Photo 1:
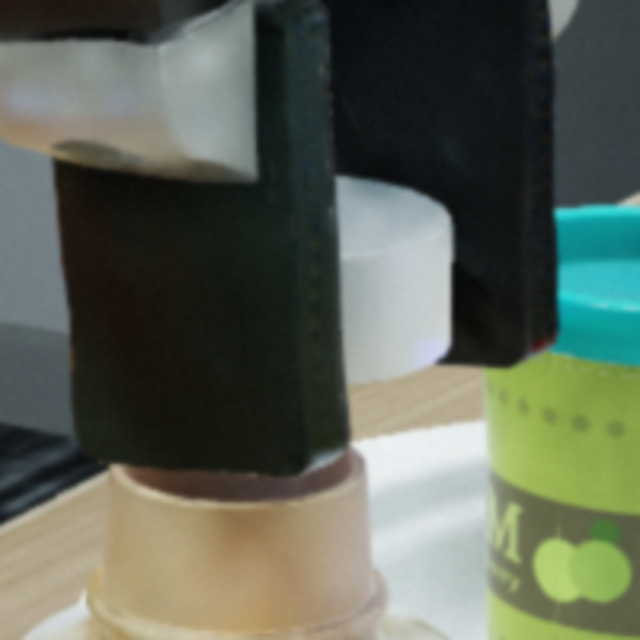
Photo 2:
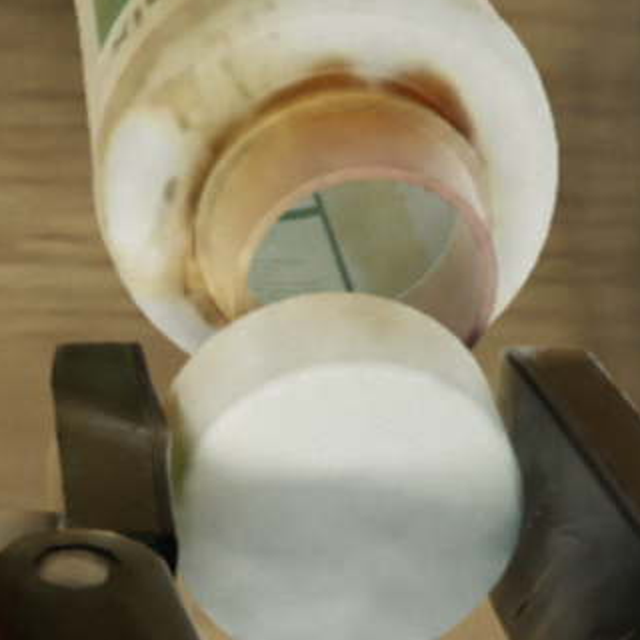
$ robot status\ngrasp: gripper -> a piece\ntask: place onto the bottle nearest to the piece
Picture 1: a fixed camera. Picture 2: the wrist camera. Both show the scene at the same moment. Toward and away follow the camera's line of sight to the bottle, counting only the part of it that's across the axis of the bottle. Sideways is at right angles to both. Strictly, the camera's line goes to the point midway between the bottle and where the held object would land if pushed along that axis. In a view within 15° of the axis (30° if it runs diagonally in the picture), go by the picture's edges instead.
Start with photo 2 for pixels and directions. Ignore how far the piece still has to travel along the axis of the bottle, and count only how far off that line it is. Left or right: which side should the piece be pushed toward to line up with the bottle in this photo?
right
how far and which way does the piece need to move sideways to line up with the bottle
7.1 mm right
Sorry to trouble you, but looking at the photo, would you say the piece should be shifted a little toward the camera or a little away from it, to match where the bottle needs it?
toward
